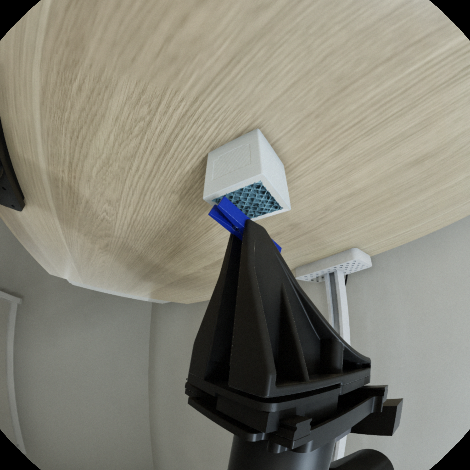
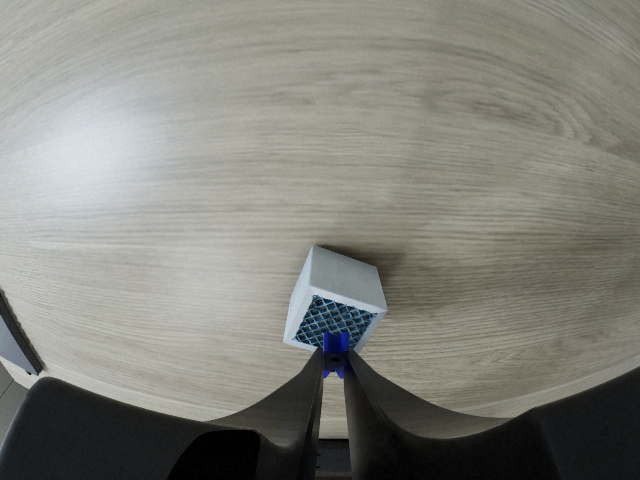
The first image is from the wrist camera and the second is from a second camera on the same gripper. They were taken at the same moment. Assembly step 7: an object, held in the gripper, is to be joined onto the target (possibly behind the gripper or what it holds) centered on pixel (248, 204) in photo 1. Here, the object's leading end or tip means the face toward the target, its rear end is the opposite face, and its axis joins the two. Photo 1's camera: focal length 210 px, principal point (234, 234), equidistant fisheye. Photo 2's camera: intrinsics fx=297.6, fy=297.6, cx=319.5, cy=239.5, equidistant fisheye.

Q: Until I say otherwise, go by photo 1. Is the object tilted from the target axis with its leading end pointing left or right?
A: right
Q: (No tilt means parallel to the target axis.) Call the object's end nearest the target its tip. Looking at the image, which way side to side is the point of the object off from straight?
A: Right
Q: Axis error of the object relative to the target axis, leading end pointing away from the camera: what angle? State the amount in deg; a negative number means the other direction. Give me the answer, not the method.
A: 16.3
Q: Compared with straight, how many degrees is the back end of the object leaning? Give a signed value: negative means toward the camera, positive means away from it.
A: -16.3°
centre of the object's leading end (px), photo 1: (250, 226)
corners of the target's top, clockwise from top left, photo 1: (201, 198), (263, 172), (292, 210), (238, 226)
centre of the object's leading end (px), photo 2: (333, 349)
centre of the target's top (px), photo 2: (333, 327)
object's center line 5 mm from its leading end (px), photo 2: (333, 360)
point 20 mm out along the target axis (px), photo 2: (333, 359)
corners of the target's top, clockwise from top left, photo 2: (308, 283), (389, 309), (353, 362), (281, 342)
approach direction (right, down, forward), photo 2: [0.02, -0.44, 0.90]
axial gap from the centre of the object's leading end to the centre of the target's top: 15 mm
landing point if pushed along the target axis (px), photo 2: (333, 327)
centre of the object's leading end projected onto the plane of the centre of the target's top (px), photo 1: (249, 204)
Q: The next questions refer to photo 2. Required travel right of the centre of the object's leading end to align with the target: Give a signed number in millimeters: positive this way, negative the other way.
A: 0
